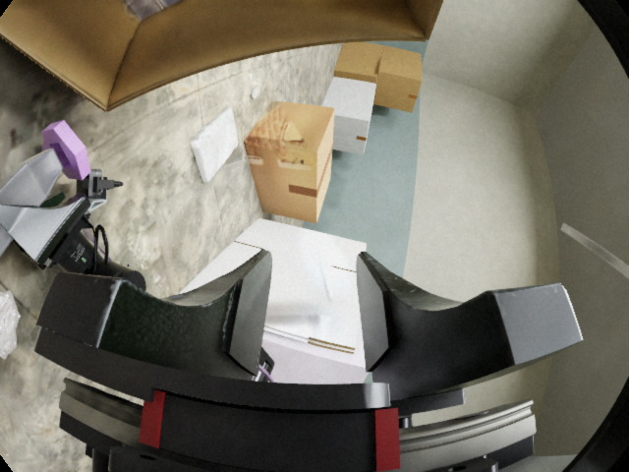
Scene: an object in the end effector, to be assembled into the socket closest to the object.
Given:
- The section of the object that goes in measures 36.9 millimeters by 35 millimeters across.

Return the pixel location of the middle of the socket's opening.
(60, 156)

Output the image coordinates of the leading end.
(54, 158)

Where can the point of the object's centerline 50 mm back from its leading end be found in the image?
(27, 185)

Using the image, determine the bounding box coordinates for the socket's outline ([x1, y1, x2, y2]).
[48, 142, 73, 168]

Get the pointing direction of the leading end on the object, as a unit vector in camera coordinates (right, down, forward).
[0.21, -0.73, 0.66]

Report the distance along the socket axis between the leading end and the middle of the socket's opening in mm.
9.9 mm

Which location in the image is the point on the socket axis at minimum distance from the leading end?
(55, 161)

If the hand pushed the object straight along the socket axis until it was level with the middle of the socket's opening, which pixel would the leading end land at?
(59, 153)

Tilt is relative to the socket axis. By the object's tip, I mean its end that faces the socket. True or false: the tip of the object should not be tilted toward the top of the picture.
False

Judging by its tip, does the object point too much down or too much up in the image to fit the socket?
down

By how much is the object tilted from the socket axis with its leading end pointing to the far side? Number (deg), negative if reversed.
3

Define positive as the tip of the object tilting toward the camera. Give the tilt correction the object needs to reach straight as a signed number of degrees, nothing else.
3

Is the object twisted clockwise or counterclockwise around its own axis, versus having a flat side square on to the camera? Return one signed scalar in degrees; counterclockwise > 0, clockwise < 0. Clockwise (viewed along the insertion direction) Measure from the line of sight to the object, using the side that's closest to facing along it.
-12

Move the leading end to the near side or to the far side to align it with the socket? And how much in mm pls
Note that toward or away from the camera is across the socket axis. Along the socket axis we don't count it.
Hard to tell from this view: probably between 9.0 mm to the near side and 9.0 mm to the far side. I'd look again from closer, or from another side.
